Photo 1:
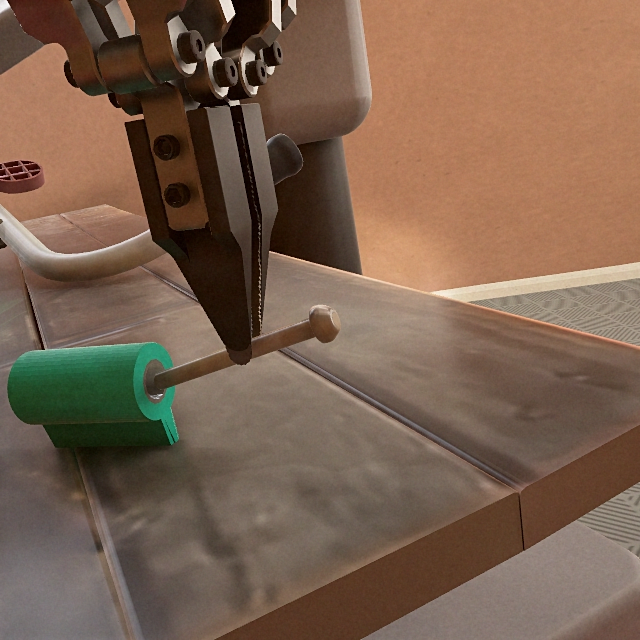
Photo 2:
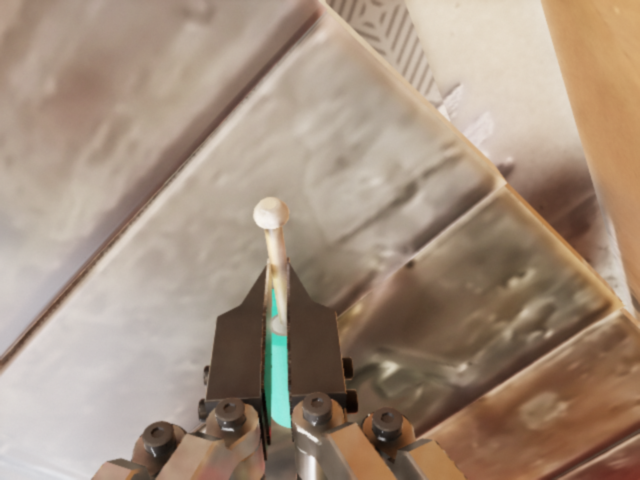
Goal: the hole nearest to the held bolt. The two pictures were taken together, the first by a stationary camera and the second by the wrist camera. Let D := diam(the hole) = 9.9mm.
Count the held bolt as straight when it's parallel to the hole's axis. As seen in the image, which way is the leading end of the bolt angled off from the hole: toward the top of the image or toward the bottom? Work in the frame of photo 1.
bottom
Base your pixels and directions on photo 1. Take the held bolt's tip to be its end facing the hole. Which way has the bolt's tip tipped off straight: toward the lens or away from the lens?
Away from the lens, by 7°.
